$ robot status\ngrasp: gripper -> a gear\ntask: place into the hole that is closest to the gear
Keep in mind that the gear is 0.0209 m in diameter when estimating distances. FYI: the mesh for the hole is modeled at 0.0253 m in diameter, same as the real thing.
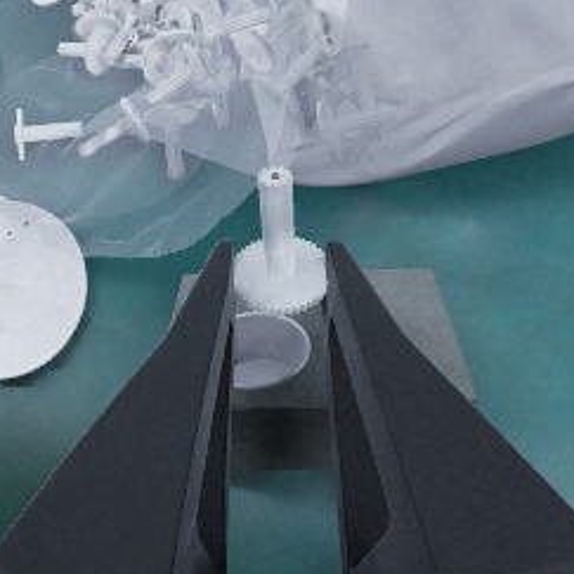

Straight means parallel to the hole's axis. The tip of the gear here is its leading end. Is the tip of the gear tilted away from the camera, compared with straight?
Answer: Yes

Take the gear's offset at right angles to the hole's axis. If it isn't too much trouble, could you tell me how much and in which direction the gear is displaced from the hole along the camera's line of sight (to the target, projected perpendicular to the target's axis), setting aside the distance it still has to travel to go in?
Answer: 6.0 mm toward the camera

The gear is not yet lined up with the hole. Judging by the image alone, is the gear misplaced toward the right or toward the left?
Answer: Toward the right
